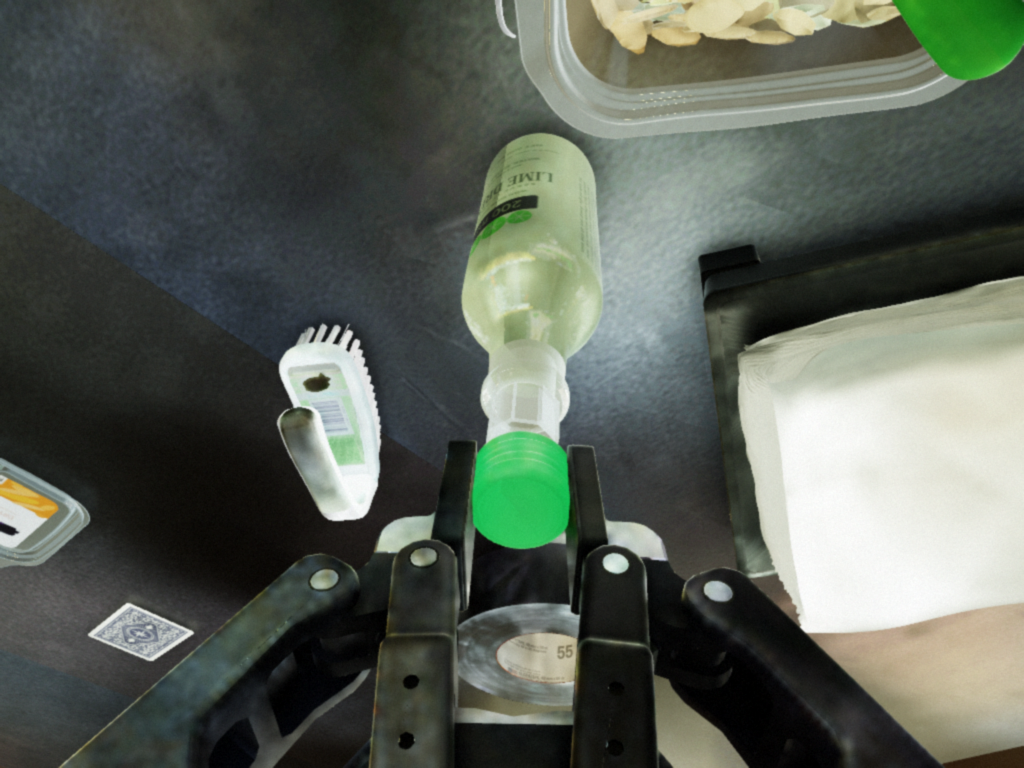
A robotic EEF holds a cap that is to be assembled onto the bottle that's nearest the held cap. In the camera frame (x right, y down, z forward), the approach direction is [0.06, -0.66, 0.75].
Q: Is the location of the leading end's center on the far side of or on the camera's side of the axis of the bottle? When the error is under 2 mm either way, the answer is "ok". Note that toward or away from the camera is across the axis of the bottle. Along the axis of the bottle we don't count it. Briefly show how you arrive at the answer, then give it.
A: Leading end at (522, 467), bottle at (521, 444)
Gap along the axis ≈ 4.9 mm
Pushed straight on, it lands at (523, 453)
Its miss has a component of 9.1 px away from the camera
Scale that way ≈ 2.58 px/mm
Offset = 9.1 / 2.58 = 3.5 mm
=> Far side
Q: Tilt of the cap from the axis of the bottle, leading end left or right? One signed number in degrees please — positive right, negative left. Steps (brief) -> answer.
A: Leading end at (522, 467)
10 mm back along its center line: (521, 491)
If it were straight, that would be at (520, 497)
The difference has a component of 0.3 px right
At about 4.0 px/mm, that's 0.3 / 4.0 = 0.1 mm
Its tail end leans asin(0.1 / 10) = 1° that way, so its leading end points left
=> -1
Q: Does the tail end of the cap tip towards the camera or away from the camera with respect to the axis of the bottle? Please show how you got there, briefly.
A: If it were straight, the cap would be seen about 48° from end-on
It's seen about 37° from end-on
Its tail end leans 48 - 37 = 11° towards the camera, so its leading end points away from the camera
=> Towards
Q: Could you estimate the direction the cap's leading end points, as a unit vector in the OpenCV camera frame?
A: [0.05, -0.50, 0.86]
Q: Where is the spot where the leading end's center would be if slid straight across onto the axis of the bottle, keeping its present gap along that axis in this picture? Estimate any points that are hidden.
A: (520, 458)
